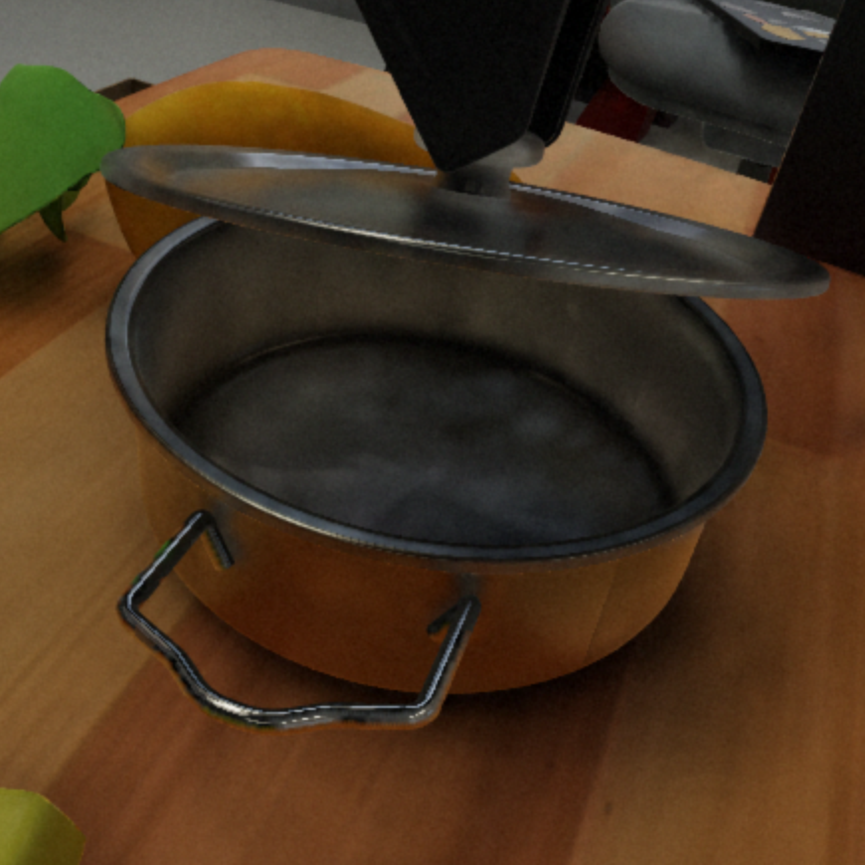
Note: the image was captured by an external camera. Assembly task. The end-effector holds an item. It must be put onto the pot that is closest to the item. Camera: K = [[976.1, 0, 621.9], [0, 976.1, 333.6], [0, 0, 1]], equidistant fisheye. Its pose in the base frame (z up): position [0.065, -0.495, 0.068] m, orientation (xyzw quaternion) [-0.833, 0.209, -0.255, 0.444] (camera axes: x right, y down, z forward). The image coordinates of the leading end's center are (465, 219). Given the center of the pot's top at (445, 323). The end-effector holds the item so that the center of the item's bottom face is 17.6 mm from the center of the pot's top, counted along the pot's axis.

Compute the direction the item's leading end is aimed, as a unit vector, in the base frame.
[-0.14, -0.27, -0.95]
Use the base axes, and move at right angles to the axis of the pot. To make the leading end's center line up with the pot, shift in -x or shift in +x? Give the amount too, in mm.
+x, 1 mm
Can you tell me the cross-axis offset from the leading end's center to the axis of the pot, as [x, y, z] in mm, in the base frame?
[0.7, 1.4, 0.0]
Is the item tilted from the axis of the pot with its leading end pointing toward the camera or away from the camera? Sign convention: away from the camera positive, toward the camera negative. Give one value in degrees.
-18
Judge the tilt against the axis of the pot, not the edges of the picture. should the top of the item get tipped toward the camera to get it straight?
yes
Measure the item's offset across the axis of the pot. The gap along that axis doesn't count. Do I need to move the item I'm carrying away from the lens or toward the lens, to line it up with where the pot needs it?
I need to move it away from the lens.
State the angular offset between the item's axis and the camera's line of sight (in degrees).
84°
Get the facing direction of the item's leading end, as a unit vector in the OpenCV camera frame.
[-0.19, 0.96, 0.20]
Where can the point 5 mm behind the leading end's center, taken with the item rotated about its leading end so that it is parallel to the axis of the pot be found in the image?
(472, 186)
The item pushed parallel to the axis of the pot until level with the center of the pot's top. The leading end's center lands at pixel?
(445, 328)
